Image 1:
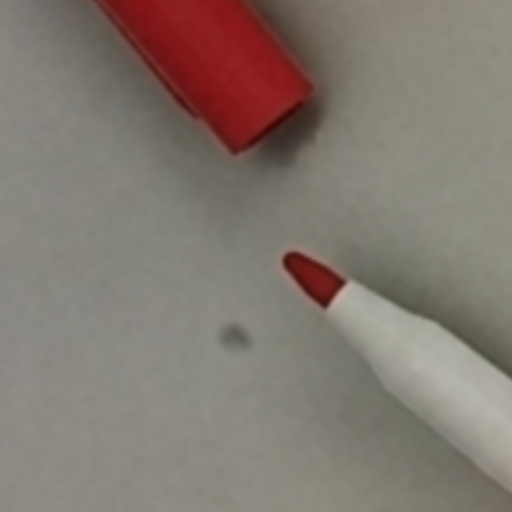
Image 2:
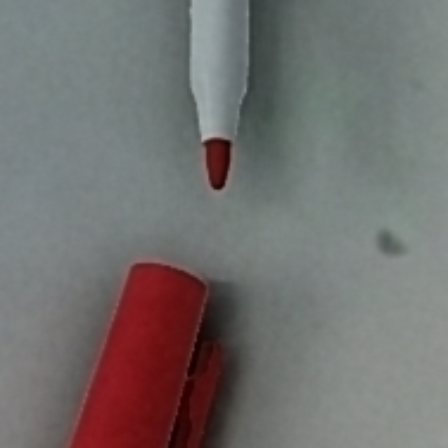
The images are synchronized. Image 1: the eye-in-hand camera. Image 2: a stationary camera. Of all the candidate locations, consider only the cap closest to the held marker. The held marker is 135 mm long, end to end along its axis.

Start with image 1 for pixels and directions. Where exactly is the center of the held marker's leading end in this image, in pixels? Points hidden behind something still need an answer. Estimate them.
(284, 254)
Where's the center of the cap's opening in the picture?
(275, 124)
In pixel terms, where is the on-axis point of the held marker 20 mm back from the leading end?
(446, 383)
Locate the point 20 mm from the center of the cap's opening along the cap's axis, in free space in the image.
(402, 277)
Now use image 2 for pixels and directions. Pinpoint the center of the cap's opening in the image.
(169, 277)
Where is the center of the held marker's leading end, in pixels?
(217, 190)
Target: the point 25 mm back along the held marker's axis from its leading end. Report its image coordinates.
(219, 28)
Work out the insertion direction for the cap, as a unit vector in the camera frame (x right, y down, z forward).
[-0.25, 0.82, -0.51]
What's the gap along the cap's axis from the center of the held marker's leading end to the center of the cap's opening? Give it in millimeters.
11 mm
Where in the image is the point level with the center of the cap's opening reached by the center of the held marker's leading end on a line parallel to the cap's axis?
(195, 266)
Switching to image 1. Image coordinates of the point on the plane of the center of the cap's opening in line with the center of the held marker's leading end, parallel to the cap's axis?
(215, 170)
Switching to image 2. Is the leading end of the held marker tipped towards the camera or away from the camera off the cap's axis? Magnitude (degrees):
towards, 2.5 deg
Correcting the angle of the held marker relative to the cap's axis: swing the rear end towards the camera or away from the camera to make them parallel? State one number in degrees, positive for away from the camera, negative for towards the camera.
-2.5
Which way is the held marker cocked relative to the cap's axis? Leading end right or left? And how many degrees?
right, 14.4 deg
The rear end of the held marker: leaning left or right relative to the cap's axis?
left
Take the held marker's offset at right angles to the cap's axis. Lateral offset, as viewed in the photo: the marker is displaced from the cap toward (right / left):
Right
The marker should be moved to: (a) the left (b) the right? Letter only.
a
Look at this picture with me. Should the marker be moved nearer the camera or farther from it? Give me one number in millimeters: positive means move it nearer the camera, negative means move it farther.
-8 mm
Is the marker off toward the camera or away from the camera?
toward the camera
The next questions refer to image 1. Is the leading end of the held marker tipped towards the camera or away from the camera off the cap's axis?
away
